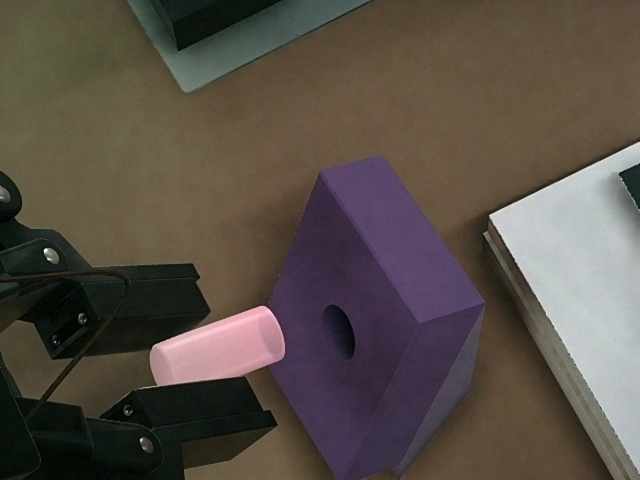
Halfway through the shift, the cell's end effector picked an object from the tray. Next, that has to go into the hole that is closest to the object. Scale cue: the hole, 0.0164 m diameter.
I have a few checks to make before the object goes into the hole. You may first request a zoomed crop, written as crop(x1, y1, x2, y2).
crop(70, 120, 420, 470)
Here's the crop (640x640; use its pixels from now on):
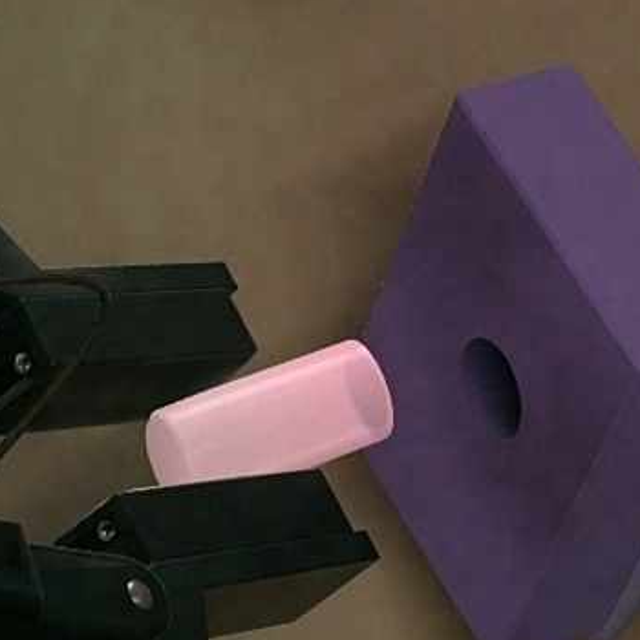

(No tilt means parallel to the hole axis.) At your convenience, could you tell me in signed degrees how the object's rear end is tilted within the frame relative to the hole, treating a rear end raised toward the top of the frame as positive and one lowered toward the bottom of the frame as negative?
-3°

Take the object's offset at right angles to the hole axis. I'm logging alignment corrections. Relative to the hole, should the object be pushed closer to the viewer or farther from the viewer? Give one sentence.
It should be pushed farther from the viewer.

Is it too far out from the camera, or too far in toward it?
Too far in toward the camera, 8 mm.

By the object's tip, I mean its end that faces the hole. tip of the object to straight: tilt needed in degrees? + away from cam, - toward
+4°

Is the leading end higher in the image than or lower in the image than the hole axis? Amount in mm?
5 mm higher

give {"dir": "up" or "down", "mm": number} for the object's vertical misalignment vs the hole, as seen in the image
{"dir": "up", "mm": 5}
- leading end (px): [366, 389]
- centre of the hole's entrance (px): [490, 389]
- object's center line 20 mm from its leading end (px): [246, 434]
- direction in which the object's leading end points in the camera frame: [0.85, -0.30, 0.43]
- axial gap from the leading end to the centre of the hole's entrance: 25 mm
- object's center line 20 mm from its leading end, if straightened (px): [247, 425]
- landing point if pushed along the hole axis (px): [506, 347]
